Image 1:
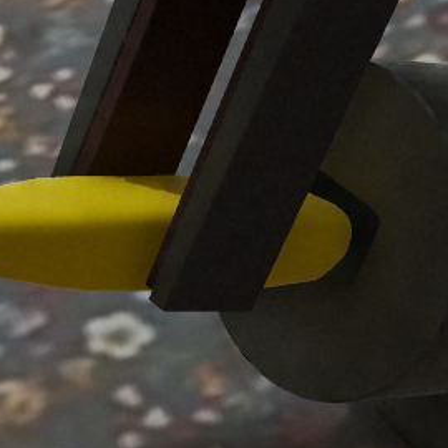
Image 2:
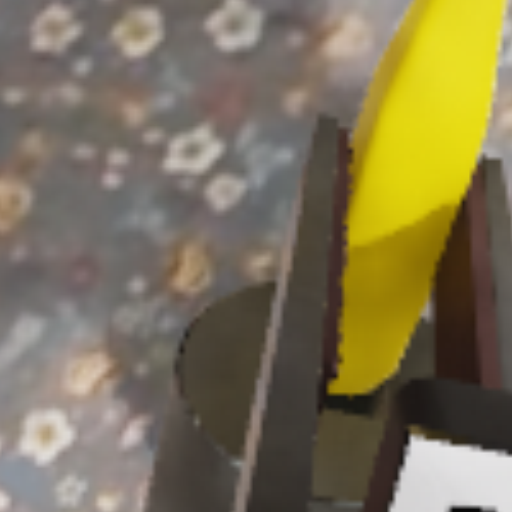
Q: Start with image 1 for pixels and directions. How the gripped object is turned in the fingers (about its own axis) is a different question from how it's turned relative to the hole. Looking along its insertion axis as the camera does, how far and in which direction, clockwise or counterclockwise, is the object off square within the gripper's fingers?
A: It's 8° counterclockwise off square in the fingers.

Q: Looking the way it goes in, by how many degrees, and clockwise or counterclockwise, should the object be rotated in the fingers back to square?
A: It should be rotated 8° clockwise back to square.

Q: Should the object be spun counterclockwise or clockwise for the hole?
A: Clockwise
